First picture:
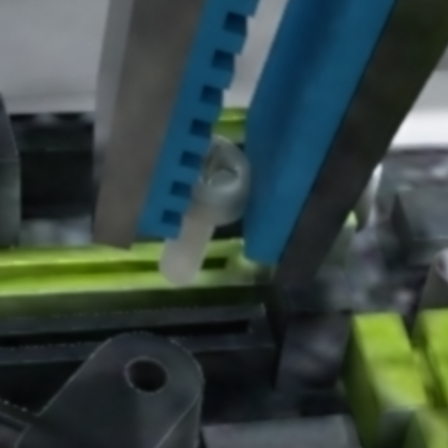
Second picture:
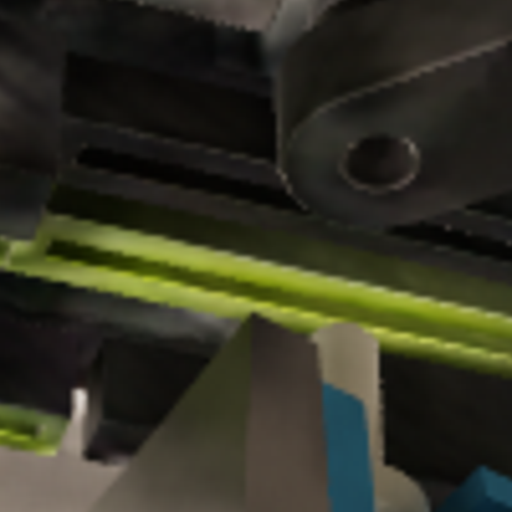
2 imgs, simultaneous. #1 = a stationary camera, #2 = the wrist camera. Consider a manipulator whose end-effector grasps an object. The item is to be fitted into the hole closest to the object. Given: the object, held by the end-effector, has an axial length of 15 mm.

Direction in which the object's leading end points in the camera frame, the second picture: [0.09, -0.69, 0.72]
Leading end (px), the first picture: (177, 271)

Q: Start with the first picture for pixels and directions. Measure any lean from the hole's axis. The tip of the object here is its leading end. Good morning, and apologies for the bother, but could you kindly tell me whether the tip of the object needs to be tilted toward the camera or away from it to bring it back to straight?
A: Toward

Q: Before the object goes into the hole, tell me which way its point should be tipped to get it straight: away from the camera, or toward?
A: Toward
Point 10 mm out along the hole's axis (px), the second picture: (395, 295)
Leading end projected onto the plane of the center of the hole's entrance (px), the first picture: (168, 360)
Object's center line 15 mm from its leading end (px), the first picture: (211, 165)
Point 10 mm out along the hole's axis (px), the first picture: (153, 306)
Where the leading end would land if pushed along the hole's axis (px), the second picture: (328, 173)

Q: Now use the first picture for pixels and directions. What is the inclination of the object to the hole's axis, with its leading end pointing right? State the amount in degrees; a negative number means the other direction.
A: -8
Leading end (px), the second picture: (341, 344)
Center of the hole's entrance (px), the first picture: (147, 375)
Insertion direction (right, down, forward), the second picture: [0.03, -0.79, 0.61]
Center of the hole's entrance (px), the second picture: (380, 164)

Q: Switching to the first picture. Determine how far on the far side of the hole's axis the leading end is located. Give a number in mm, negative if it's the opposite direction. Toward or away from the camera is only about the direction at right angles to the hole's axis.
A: 2

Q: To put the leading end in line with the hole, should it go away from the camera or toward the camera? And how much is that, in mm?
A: Toward, 2 mm
